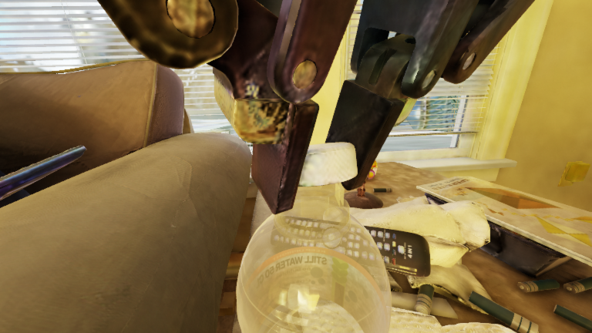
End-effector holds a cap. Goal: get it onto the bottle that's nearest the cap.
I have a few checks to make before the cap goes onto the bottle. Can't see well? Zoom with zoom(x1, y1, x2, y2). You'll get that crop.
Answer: zoom(240, 120, 370, 250)
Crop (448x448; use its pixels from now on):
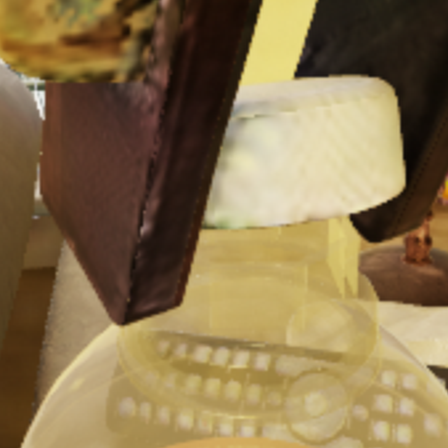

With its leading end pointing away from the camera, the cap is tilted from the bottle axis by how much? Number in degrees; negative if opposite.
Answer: -8

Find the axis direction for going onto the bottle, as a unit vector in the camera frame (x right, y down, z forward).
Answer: [0.02, 0.95, 0.31]

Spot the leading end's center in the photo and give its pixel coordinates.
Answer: [264, 193]

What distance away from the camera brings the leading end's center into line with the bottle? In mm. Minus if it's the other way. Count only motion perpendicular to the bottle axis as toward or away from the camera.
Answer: 1

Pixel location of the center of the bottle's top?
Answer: [249, 222]

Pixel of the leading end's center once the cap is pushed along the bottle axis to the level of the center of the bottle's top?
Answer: [264, 224]

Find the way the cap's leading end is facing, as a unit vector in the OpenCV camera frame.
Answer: [0.12, 0.98, 0.16]

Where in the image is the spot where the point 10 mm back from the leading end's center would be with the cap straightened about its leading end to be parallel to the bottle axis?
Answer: [265, 102]
